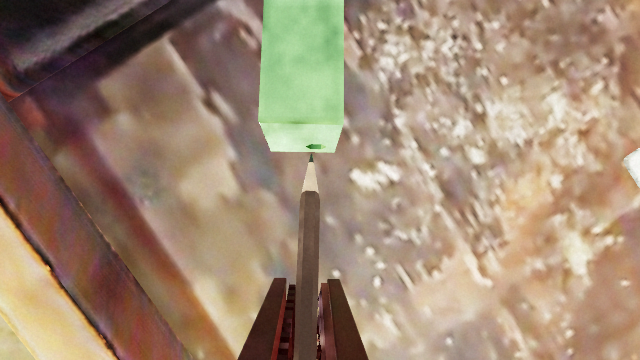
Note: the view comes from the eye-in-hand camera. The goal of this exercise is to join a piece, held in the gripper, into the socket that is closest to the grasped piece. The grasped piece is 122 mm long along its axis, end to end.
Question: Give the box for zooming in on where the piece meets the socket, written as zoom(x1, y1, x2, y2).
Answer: zoom(260, 90, 380, 210)
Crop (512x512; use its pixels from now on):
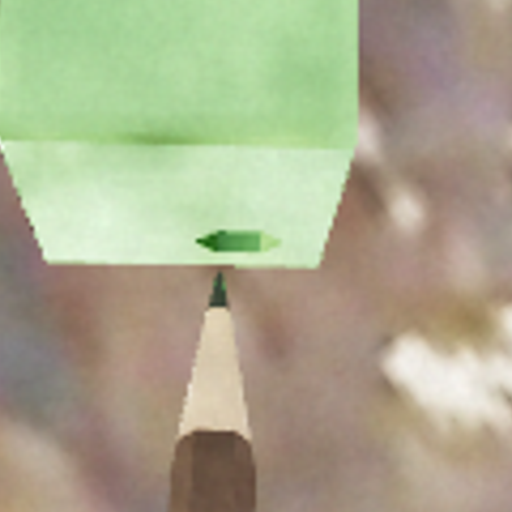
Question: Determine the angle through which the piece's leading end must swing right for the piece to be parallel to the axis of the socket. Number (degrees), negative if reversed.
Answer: -1
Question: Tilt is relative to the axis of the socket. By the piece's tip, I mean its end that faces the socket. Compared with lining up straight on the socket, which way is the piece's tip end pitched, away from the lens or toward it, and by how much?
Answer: Away from the lens, 13°
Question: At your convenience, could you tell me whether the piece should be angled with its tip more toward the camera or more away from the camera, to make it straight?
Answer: Toward
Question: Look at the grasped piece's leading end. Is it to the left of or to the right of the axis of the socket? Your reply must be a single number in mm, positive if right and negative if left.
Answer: -1.7
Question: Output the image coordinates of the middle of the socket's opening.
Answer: [239, 242]
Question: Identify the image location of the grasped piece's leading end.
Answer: [219, 272]
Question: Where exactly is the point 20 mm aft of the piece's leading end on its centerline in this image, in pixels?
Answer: [212, 485]
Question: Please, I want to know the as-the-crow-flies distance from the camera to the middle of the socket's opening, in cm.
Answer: 13.0 cm
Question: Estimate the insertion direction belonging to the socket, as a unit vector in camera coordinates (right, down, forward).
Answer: [0.01, -0.98, 0.18]
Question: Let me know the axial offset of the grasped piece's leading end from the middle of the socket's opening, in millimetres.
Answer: 3.3 mm
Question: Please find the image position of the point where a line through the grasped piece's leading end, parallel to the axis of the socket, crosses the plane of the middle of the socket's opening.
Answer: [220, 236]
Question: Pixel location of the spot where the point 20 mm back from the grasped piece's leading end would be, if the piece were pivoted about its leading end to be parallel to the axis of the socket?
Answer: [215, 497]
